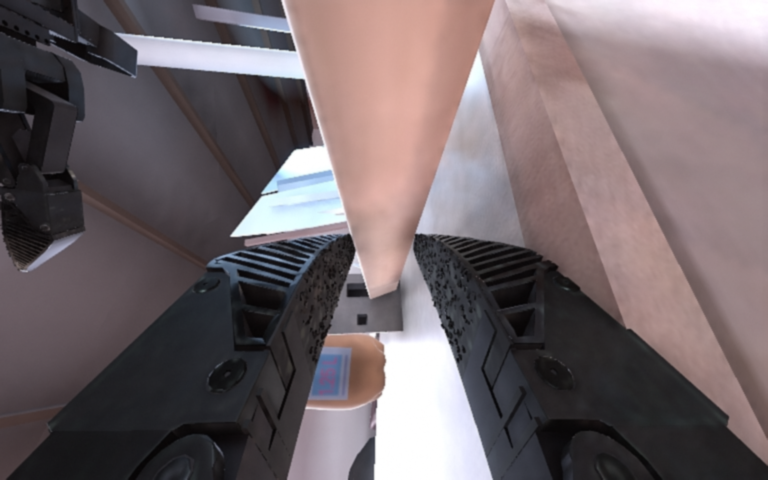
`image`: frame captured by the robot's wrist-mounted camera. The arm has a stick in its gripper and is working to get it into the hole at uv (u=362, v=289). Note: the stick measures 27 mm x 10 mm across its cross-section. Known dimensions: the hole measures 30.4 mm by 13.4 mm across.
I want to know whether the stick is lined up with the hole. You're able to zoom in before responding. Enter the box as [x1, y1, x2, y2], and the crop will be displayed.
[320, 230, 440, 350]
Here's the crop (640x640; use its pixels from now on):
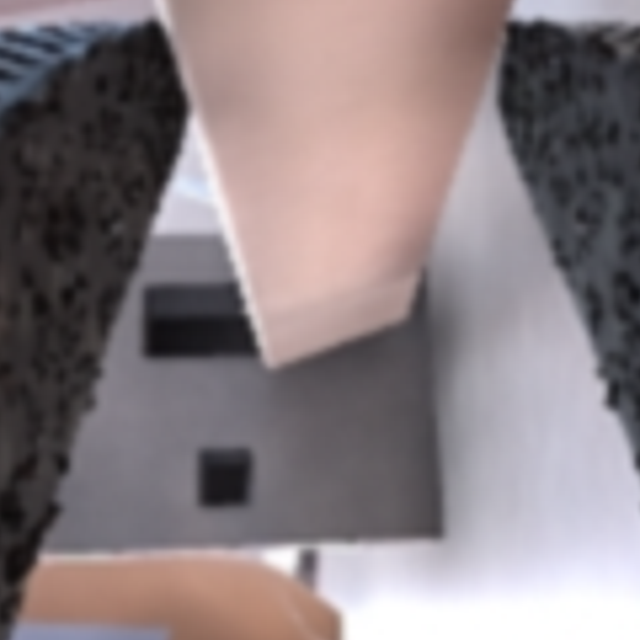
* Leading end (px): (329, 317)
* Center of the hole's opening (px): (224, 319)
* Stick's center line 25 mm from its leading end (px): (330, 289)
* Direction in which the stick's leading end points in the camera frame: [-0.01, 0.38, 0.92]
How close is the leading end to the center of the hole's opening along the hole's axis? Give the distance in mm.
Unclear when looking along the axis: roughly 0 to 11 mm. A look from the side would settle it.
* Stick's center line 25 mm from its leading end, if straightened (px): (345, 287)
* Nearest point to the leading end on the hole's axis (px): (225, 311)
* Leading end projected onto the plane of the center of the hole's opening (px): (325, 324)
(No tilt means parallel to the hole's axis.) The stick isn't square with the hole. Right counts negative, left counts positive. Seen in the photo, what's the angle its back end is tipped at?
6°
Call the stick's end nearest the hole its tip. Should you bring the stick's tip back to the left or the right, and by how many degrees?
The left, 6°
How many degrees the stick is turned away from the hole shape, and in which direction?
18° counterclockwise
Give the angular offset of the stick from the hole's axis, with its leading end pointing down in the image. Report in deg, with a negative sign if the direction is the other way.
-1
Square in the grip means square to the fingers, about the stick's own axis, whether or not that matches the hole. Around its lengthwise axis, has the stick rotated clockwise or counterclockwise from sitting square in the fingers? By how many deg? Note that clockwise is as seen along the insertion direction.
20° counterclockwise
